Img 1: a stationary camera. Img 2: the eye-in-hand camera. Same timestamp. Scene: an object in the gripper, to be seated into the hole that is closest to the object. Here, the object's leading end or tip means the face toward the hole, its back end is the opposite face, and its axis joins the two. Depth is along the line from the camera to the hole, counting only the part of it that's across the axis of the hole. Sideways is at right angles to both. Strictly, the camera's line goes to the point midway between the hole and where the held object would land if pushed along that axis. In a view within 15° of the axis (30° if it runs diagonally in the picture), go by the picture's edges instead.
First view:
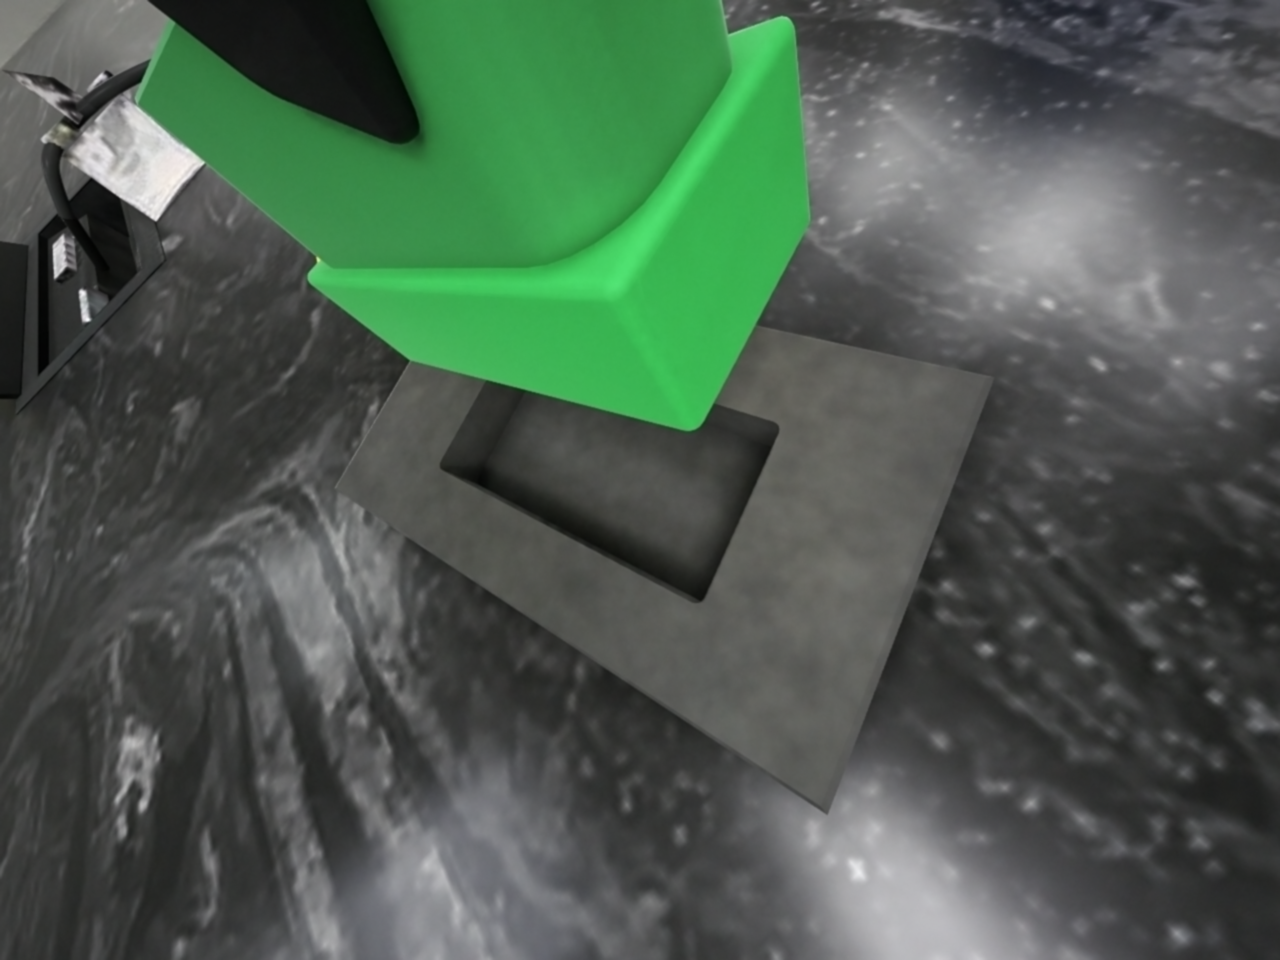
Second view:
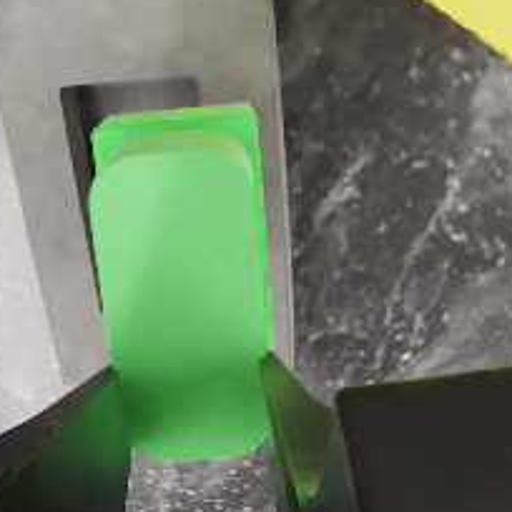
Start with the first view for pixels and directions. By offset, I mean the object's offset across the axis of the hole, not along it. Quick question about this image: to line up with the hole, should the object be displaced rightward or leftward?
It should be displaced leftward.
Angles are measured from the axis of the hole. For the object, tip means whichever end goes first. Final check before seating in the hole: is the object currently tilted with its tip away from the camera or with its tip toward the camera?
It is tilted with its tip 12° toward the camera.
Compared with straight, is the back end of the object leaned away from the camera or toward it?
Away from the camera
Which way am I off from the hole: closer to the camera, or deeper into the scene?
Deeper into the scene.
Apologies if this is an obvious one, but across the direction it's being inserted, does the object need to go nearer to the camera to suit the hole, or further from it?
nearer
